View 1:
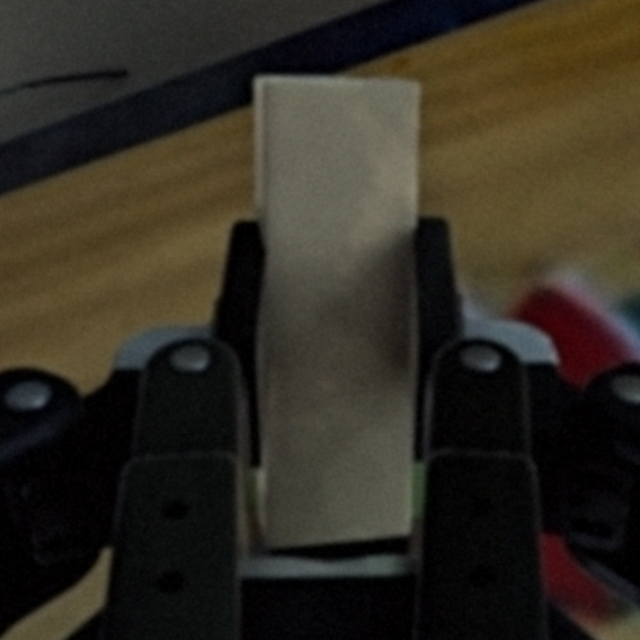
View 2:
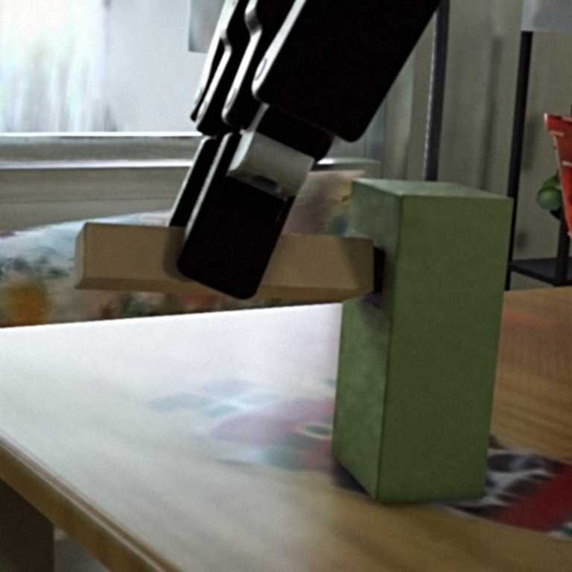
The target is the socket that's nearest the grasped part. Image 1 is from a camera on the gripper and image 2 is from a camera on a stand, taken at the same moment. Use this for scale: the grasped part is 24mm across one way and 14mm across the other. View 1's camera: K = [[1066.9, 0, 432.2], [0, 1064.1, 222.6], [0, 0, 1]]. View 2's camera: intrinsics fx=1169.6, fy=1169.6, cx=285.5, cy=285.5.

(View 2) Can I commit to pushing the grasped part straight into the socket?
Not yet. Roll the grasped part 18° clockwise, as seen from its tail end. Then slide it straight in.

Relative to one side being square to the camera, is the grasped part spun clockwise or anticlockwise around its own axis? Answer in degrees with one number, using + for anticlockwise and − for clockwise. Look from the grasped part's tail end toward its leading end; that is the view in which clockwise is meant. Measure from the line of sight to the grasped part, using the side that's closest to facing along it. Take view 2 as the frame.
9

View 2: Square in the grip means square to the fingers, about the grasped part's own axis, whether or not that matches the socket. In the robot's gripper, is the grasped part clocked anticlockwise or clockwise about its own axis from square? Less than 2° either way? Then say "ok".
anticlockwise
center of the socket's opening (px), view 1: (334, 536)
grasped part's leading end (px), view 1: (332, 524)
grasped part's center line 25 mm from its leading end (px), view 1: (333, 383)
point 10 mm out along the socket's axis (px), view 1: (334, 480)
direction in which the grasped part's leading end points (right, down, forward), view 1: [-0.02, 0.99, 0.17]
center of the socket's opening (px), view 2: (367, 272)
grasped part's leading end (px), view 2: (359, 270)
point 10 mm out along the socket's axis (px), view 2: (332, 271)
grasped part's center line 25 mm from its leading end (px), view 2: (269, 266)
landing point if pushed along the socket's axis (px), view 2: (367, 271)
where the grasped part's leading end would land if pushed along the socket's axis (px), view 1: (332, 537)
